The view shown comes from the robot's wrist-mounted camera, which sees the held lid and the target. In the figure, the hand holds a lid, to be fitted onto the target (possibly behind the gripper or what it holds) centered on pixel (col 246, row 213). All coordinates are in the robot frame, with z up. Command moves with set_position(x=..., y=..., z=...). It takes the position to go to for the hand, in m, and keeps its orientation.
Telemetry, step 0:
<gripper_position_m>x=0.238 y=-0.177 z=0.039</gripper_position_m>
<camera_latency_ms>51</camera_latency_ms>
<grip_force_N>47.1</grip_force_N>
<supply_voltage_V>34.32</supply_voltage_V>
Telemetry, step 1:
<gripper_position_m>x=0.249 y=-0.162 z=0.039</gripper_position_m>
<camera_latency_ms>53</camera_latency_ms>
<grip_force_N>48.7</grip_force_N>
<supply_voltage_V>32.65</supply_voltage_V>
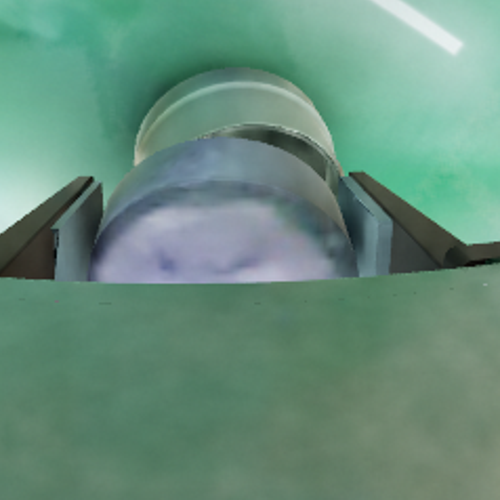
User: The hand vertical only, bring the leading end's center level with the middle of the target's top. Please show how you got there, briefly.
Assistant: Now at x=0.249 y=-0.162 z=0.039
Move by x=0.000 y=0.000 z=-0.013
x: 0.249 + 0.000 = 0.249
y: -0.162 + 0.000 = -0.162
z: 0.039 - 0.013 = 0.026
Final answer: set_position(x=0.249, y=-0.162, z=0.026)

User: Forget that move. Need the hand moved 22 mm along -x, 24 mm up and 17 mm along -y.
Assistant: set_position(x=0.227, y=-0.179, z=0.063)

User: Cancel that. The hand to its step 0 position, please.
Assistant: set_position(x=0.238, y=-0.177, z=0.039)

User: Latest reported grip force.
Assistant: 48.7 N
